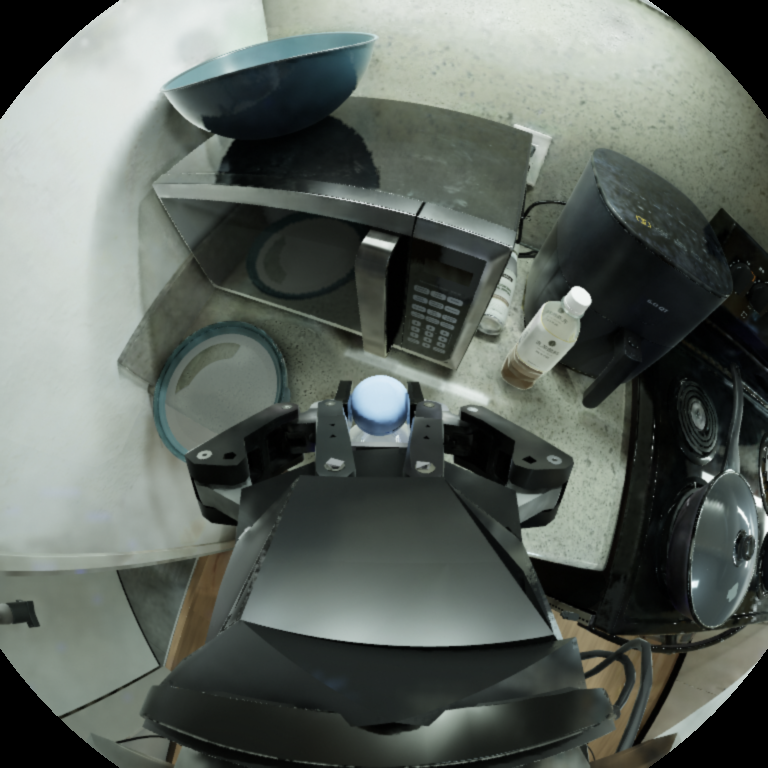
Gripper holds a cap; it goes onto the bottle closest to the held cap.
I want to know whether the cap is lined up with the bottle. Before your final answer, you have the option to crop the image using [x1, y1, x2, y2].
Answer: [290, 370, 440, 520]
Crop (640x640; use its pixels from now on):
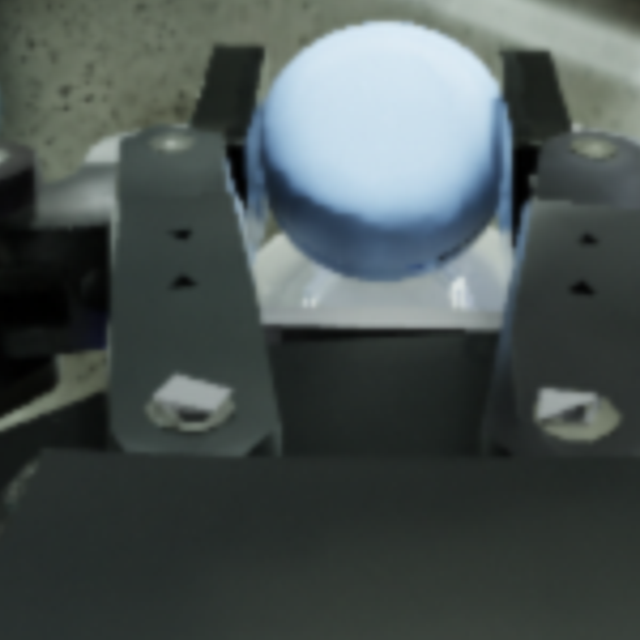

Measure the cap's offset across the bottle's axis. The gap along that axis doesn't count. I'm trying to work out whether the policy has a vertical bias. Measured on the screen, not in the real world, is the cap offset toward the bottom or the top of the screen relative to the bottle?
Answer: Top

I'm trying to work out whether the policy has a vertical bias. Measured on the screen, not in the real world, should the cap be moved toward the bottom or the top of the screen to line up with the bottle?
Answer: Bottom

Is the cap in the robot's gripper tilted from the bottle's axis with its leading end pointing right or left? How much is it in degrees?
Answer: left, 1 deg

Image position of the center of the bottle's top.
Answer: [385, 313]

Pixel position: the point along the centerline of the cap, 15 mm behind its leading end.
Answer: [384, 120]

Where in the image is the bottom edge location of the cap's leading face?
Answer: [384, 285]

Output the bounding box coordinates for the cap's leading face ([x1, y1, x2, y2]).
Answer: [264, 68, 504, 283]

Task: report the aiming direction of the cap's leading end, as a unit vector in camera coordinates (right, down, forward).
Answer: [-0.01, 0.51, 0.86]

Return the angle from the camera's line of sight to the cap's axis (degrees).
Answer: 26 deg

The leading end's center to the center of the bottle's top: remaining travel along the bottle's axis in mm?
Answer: Can't tell exactly when looking along the axis: about 27 to 50 mm. A side view would help.

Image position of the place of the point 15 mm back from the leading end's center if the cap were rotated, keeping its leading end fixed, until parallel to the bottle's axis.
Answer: [383, 136]

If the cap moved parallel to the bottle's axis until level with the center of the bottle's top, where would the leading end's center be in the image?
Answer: [385, 237]

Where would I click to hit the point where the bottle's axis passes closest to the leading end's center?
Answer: [384, 261]
